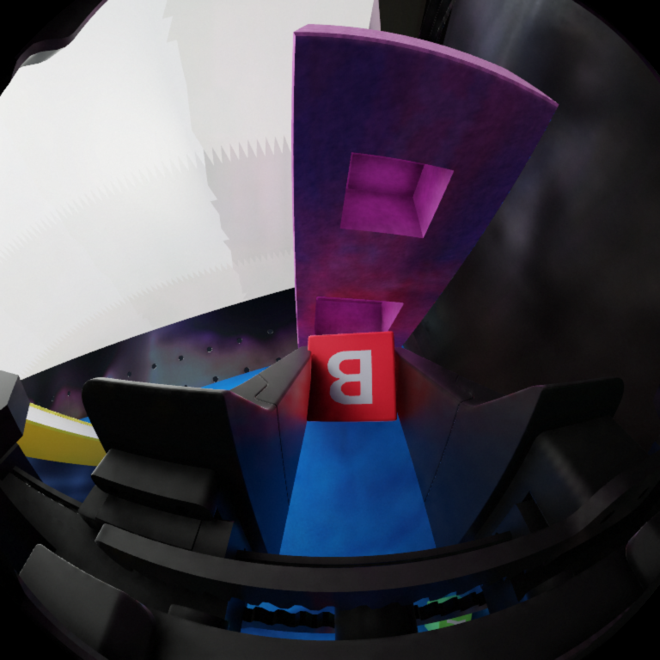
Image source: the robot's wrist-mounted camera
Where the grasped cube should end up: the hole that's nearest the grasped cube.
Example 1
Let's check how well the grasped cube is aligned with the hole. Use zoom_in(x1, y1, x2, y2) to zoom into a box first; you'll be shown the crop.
zoom_in(220, 230, 440, 450)
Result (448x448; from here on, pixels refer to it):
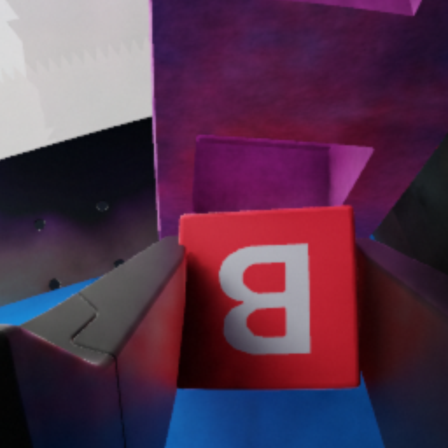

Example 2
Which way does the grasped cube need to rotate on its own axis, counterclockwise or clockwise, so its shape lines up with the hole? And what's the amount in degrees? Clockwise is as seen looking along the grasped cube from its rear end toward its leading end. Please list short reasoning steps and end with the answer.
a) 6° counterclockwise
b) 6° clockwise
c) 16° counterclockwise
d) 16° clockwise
Across its leading end, its midline runs from (199, 235) to (353, 228)
Matched to the hole, that would run from (197, 230) to (350, 234)
So it's rolled about 16° counterclockwise
So: d

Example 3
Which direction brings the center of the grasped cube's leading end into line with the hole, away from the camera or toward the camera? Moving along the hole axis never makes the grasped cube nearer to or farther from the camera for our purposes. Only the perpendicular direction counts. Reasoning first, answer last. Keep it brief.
Leading end at (275, 232), hole at (274, 183)
Gap along the axis ≈ 9.4 mm
Pushed straight in, it lands at (274, 188)
Its miss has a component of 5.7 px away from the camera
Scale that way ≈ 2.36 px/mm
Offset = 5.7 / 2.36 = 2.4 mm
So: Toward

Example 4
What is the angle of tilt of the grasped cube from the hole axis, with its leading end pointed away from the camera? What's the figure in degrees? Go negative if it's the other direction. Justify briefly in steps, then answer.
If it were straight, the grasped cube would be seen about 67° from end-on
It's seen about 74° from end-on
Its rear end leans 74 - 67 = 7° away from the camera, so its leading end points toward the camera
So: -7

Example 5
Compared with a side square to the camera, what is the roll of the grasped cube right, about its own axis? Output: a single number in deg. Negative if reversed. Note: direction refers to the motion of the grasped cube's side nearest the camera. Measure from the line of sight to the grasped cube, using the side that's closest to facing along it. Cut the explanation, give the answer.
-7

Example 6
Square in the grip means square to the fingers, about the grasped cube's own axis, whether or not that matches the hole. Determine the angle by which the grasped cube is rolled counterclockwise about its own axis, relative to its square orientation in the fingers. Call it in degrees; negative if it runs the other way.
13
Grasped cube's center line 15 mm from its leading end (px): (276, 310)
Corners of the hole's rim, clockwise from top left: (196, 134), (375, 147), (332, 220), (190, 212)
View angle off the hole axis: 62°
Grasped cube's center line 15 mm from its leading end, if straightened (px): (275, 308)
